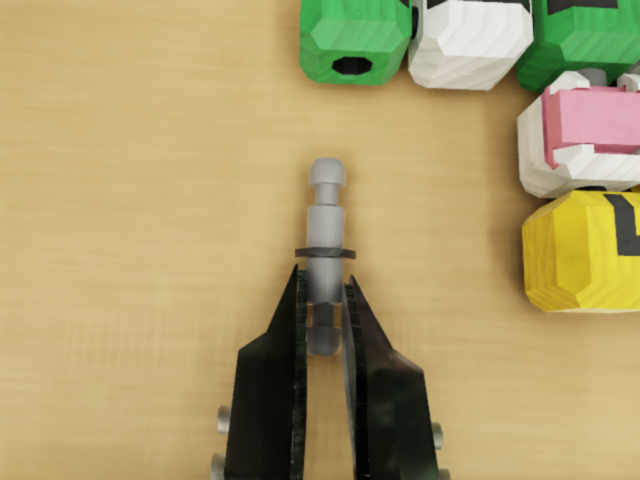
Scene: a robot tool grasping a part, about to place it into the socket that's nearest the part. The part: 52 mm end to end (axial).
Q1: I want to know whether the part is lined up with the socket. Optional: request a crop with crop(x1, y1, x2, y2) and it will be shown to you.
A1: crop(160, 0, 490, 330)
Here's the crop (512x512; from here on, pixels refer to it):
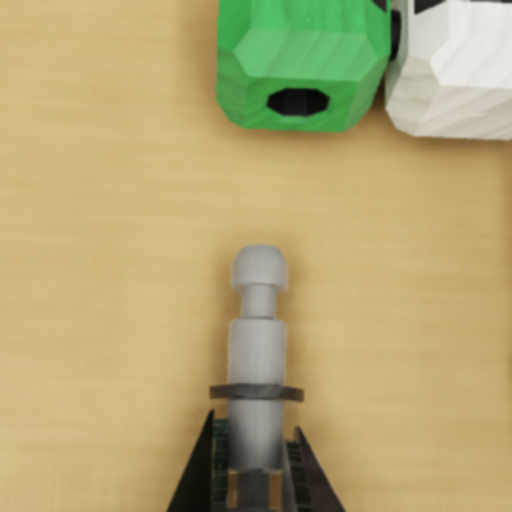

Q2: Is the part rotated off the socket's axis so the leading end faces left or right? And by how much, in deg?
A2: 0°

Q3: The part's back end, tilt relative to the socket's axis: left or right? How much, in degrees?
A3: 0°

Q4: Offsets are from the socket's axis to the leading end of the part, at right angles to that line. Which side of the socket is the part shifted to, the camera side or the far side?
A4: The far side, 4.5 mm.

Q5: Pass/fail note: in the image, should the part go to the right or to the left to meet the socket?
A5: To the right

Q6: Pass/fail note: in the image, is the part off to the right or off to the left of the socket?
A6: Off to the left

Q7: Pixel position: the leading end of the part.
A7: (260, 250)

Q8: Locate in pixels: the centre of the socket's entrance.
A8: (298, 105)

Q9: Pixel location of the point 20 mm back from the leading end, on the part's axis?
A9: (256, 361)

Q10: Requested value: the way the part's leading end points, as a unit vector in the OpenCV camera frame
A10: [0.03, -0.99, 0.15]

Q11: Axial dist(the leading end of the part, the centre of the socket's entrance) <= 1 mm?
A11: no

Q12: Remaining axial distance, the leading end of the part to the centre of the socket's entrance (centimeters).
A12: 2.51 cm

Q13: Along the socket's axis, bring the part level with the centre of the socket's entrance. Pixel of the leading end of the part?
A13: (263, 116)

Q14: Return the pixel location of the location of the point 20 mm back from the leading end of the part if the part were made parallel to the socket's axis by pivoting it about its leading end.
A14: (257, 361)
